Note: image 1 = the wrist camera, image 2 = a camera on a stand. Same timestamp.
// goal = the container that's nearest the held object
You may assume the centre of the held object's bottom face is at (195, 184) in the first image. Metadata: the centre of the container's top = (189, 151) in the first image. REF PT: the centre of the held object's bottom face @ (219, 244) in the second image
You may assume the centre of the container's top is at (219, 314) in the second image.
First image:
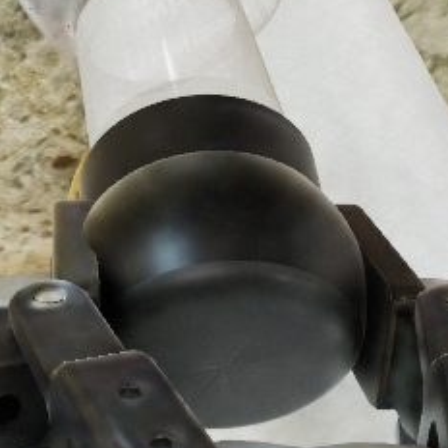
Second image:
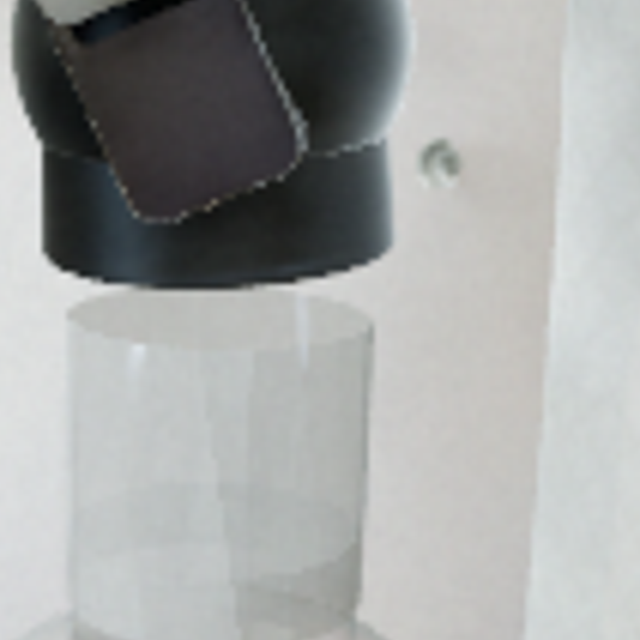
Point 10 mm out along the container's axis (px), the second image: (221, 242)
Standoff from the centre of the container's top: 0.98 cm
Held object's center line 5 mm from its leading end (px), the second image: (217, 208)
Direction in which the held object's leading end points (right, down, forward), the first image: [0.01, -0.65, 0.76]
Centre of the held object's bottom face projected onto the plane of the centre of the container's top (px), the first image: (187, 150)
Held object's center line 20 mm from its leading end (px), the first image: (207, 259)
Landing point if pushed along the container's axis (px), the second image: (217, 315)

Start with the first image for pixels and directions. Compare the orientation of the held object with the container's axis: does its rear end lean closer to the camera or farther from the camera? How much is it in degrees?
4° closer

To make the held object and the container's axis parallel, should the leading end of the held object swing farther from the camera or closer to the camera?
Closer
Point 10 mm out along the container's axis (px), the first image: (198, 185)
